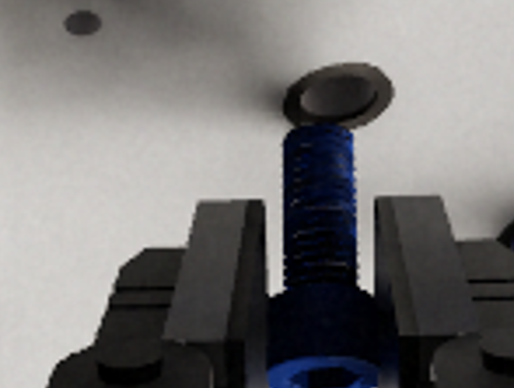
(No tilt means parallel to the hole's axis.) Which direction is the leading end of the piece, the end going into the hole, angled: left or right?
right

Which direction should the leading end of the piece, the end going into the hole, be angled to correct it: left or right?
left

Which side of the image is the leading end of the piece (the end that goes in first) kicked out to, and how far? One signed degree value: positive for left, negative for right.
-8°

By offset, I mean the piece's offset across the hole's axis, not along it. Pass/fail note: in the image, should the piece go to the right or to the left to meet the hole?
To the right

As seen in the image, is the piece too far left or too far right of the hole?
Too far left

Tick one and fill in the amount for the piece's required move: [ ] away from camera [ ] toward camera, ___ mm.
Toward camera, 1 mm

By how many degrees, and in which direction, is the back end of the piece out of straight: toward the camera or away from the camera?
5°, away from the camera

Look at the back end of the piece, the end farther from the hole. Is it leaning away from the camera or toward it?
Away

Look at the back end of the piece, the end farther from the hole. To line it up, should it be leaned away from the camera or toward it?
Toward it
